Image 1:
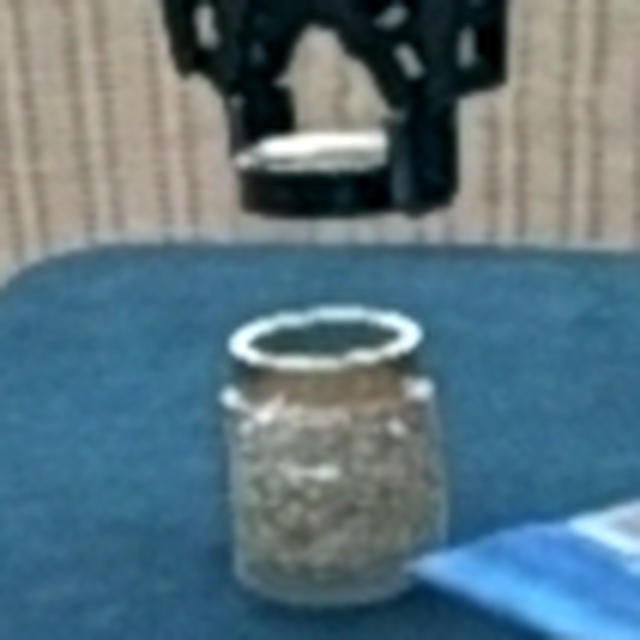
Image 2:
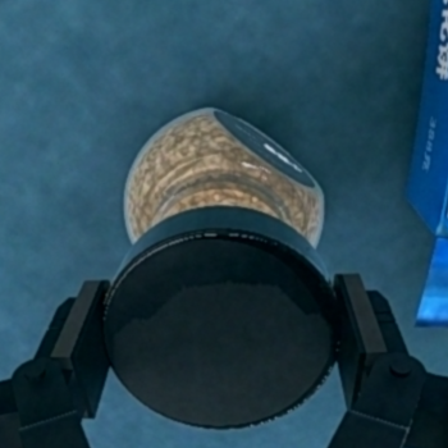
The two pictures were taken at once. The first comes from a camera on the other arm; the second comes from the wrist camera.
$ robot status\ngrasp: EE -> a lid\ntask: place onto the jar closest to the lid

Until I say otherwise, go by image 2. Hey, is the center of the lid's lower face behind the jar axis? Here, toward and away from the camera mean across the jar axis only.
No

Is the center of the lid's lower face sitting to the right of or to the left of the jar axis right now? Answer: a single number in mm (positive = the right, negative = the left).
2
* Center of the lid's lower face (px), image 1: [339, 199]
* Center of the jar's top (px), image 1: [325, 337]
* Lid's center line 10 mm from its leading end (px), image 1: [339, 172]
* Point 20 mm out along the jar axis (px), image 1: [322, 286]
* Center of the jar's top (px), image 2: [220, 255]
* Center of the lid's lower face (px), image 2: [222, 308]
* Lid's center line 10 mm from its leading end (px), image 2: [221, 327]
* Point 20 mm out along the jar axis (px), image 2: [219, 278]
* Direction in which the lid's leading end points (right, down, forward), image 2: [0.08, -0.45, 0.89]
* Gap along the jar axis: 52 mm
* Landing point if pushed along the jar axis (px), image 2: [226, 239]
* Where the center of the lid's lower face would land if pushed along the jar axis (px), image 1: [345, 334]

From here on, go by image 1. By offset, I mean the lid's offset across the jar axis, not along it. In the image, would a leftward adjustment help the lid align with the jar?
Yes
